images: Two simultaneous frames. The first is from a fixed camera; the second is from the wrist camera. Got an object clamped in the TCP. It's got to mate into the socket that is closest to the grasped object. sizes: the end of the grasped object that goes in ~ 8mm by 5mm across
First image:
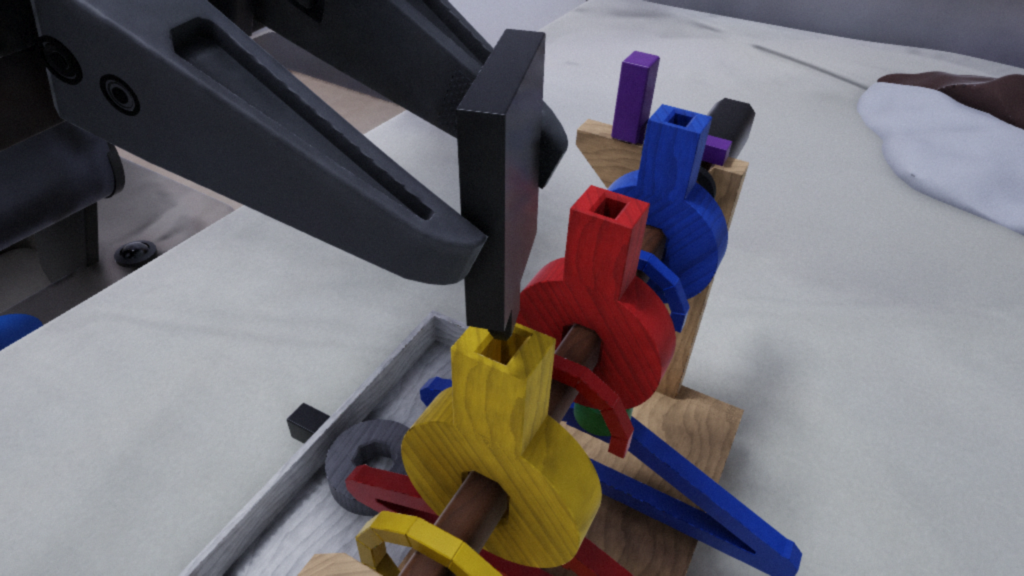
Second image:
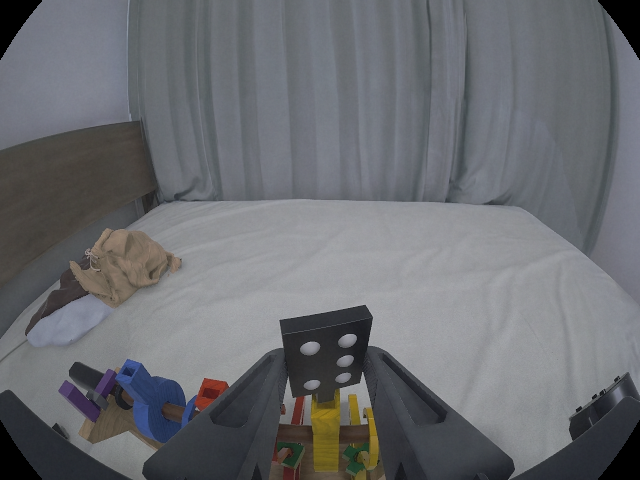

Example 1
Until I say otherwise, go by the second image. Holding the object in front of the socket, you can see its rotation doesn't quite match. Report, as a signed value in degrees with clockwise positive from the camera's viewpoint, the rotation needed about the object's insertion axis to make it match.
+16 degrees
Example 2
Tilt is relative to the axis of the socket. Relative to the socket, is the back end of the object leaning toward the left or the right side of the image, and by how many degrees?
Toward the right side, 2 degrees
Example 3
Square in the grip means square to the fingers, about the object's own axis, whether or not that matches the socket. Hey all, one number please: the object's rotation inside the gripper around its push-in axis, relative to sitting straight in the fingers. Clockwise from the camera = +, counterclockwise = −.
-15°
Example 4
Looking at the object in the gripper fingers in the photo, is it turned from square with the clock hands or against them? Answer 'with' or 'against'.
against
